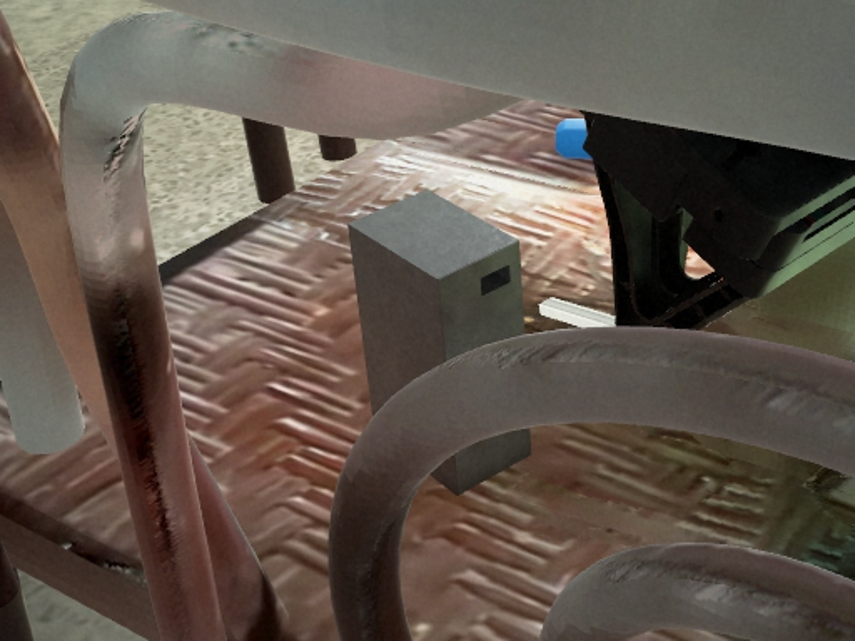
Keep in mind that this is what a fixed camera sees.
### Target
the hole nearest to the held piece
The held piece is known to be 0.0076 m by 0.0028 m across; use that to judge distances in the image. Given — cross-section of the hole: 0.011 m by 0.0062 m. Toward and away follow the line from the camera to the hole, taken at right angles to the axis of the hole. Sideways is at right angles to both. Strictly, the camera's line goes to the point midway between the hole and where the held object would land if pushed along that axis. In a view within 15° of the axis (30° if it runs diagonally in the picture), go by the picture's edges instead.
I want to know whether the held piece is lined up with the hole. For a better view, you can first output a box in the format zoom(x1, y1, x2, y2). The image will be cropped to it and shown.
zoom(430, 220, 620, 410)
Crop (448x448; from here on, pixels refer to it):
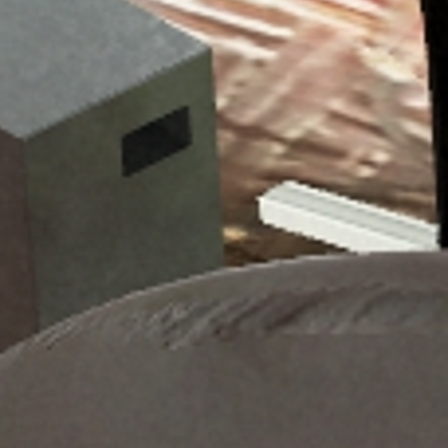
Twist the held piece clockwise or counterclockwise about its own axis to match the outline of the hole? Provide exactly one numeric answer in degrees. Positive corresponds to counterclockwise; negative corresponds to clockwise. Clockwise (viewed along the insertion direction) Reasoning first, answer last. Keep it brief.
Across its leading end, its midline runs from (270, 190) to (274, 210)
Matched to the hole, that would run from (270, 190) to (273, 210)
So it's rolled about 1° counterclockwise
Answer: -1
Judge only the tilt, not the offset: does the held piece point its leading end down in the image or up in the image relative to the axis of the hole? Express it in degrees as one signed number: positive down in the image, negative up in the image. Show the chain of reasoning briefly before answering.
Leading end at (272, 200)
20 mm back along its center line: (395, 238)
If it were straight, that would be at (385, 267)
The difference has a component of 30.1 px up in the image
At about 8.59 px/mm, that's 30.1 / 8.59 = 3.5 mm
Its rear end leans asin(3.5 / 20) = 10° that way, so its leading end points down in the image
Answer: 10
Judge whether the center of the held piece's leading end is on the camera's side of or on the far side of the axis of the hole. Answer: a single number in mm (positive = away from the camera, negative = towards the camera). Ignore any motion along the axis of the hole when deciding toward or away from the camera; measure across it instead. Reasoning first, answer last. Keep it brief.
Leading end at (272, 200), hole at (156, 141)
Gap along the axis ≈ 17.7 mm
Pushed straight in, it lands at (178, 145)
Its miss has a component of 21.4 px away from the camera
Scale that way ≈ 5.44 px/mm
Offset = 21.4 / 5.44 = 3.9 mm
Answer: 3.9
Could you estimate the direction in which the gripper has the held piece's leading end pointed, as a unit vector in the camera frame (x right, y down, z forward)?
[-0.66, -0.23, 0.72]
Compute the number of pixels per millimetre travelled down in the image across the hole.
8.1
